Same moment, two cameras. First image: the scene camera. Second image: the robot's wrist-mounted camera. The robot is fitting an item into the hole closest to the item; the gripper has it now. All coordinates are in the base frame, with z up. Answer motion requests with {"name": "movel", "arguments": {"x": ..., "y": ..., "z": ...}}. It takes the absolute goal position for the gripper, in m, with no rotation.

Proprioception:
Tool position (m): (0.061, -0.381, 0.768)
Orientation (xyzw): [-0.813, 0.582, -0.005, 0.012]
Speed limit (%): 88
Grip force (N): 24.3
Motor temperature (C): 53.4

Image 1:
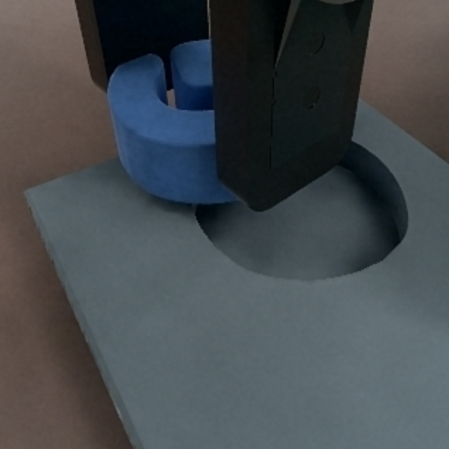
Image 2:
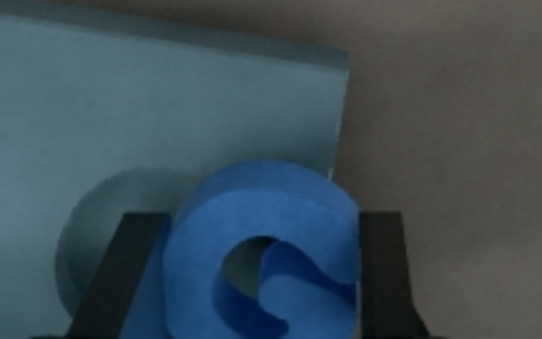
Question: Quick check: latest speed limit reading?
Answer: 88%
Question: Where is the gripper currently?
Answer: (0.061, -0.381, 0.768)
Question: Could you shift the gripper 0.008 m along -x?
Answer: {"name": "movel", "arguments": {"x": 0.053, "y": -0.381, "z": 0.768}}
